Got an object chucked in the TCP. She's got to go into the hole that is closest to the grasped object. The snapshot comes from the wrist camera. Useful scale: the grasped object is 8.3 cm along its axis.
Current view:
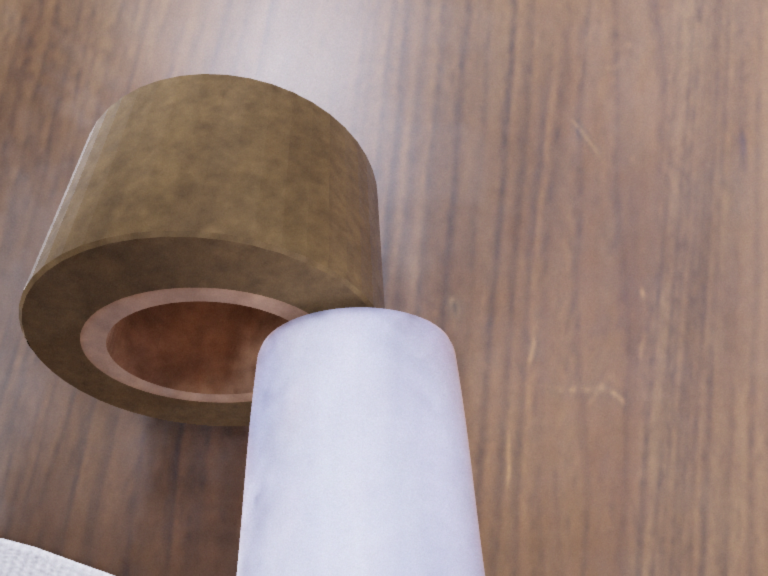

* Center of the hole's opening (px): (213, 353)
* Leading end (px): (357, 353)
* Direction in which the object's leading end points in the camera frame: [-0.05, -0.78, 0.62]
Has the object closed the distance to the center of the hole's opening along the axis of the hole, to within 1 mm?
Yes
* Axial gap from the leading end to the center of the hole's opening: 0.4 mm
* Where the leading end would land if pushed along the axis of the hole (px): (357, 351)
